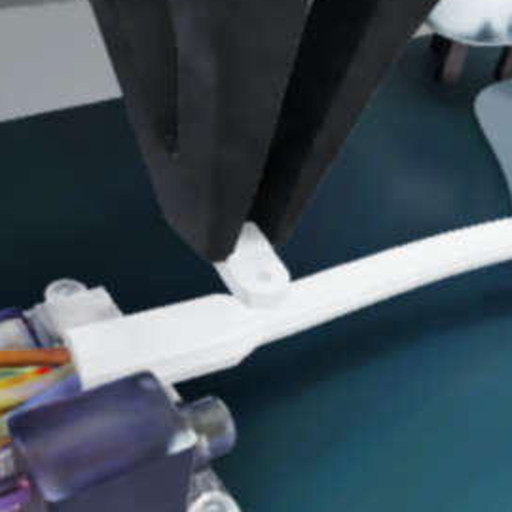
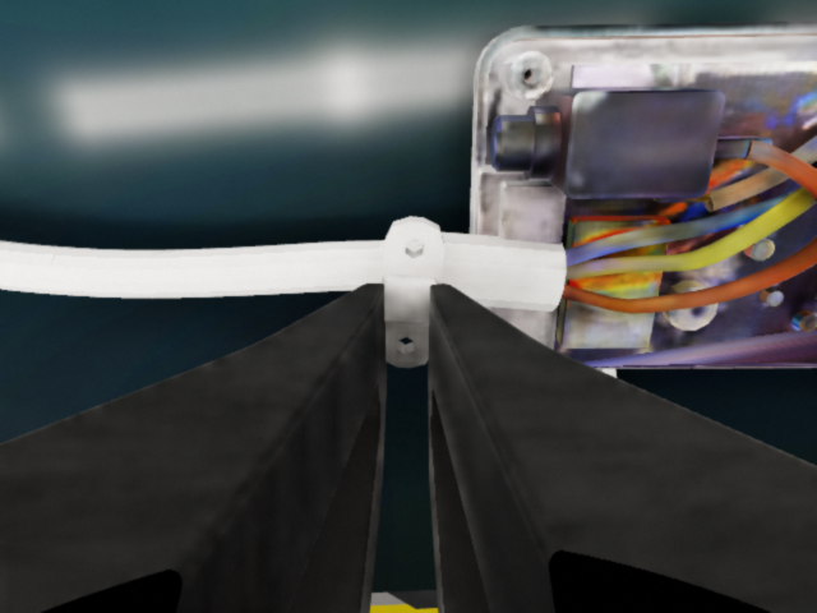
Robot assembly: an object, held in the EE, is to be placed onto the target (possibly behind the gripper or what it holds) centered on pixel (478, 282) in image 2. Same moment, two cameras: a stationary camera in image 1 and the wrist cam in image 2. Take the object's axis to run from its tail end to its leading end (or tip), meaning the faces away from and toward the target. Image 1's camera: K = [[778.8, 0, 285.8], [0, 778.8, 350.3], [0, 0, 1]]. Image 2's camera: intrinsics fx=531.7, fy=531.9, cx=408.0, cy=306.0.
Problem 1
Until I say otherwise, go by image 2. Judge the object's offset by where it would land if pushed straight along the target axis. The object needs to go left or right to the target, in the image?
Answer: Right

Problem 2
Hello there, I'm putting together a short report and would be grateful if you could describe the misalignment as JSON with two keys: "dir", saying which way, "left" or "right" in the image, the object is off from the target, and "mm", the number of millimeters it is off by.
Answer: {"dir": "left", "mm": 10}

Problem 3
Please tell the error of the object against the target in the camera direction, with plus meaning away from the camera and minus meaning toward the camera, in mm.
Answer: -4 mm

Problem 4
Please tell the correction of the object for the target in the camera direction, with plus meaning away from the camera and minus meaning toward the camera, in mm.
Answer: +4 mm

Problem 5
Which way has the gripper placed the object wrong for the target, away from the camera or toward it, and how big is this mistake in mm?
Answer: Toward the camera, 4 mm.
